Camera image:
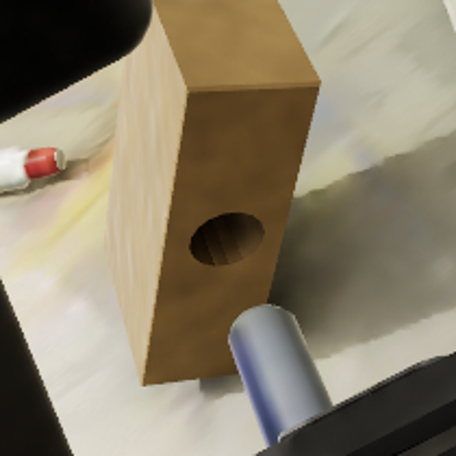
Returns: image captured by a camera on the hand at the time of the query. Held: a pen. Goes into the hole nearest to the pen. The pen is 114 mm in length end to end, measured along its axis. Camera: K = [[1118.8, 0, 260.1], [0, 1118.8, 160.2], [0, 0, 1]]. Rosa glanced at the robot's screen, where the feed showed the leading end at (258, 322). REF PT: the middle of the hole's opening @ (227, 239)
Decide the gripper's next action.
Shift the pen 2.4 mm farther from the camera. Then slide it straight in.
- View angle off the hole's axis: 48 degrees
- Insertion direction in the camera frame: [-0.28, -0.65, 0.71]
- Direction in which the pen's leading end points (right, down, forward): [-0.30, -0.64, 0.71]
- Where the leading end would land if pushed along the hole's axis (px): (224, 231)
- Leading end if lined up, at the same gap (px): (261, 329)
